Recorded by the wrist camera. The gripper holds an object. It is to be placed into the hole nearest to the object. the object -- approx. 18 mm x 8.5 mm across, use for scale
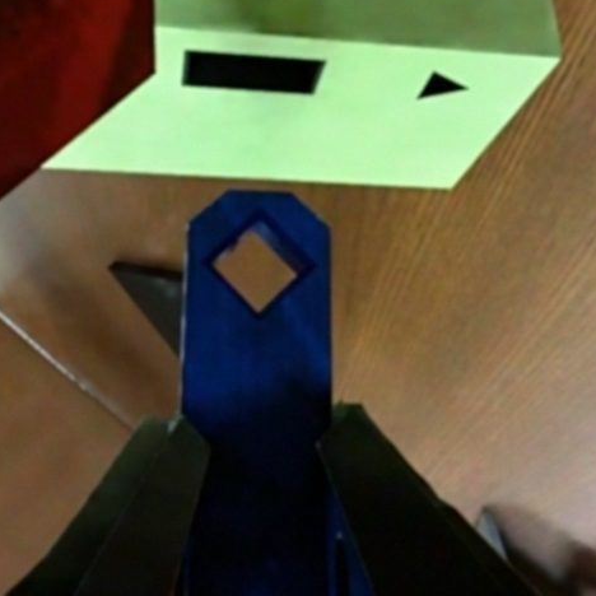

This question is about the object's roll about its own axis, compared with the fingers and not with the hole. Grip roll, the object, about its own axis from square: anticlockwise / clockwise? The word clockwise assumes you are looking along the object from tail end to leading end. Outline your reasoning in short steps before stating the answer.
Across its leading end, its midline runs from [213, 196] to [299, 200]
Square in the fingers, that would run from [213, 198] to [299, 199]
So it's rolled about 7° clockwise
=> Clockwise

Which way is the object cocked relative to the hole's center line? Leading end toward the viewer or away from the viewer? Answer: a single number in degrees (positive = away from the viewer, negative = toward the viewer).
-8

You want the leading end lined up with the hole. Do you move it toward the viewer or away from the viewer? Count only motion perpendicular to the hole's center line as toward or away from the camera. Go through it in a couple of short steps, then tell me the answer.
Leading end at [256, 198], hole at [252, 73]
Gap along the axis ≈ 21.5 mm
Pushed straight in, it lands at [255, 60]
Its miss has a component of 12.6 px toward the viewer
Scale that way ≈ 3.78 px/mm
Offset = 12.6 / 3.78 = 3.3 mm
=> Away

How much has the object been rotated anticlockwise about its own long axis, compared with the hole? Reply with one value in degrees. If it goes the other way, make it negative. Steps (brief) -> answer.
Across its leading end, its midline runs from [213, 196] to [299, 200]
Matched to the hole, that would run from [213, 196] to [299, 201]
So it's rolled about 1° anticlockwise
=> 1

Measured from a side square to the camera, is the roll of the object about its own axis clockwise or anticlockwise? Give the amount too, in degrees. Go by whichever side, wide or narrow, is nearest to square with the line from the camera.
Clockwise, 6°
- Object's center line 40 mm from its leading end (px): [252, 525]
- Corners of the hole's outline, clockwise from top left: [190, 51], [321, 60], [309, 93], [186, 85]
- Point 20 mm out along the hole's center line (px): [253, 198]
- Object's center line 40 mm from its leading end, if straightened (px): [259, 527]
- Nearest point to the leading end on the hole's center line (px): [253, 208]
